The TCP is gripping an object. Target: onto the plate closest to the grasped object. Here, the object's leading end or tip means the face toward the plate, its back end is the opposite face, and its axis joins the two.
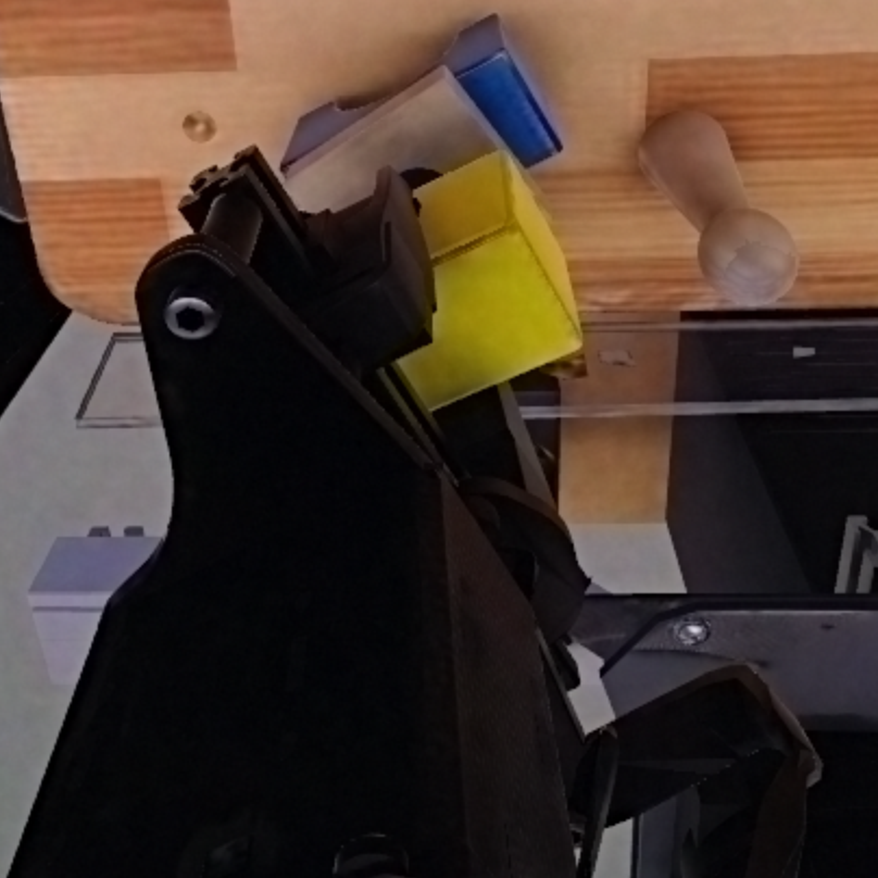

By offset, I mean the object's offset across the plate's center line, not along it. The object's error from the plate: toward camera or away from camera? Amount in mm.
Away from camera, 3 mm.
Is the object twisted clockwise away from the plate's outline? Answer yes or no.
Yes
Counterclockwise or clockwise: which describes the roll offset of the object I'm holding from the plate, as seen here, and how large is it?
Clockwise, 8.0°.
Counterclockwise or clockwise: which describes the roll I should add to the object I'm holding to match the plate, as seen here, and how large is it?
Counterclockwise, 8.0°.
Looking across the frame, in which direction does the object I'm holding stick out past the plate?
To the left.
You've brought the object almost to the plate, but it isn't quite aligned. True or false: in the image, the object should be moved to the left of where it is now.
False
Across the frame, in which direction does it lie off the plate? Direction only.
left
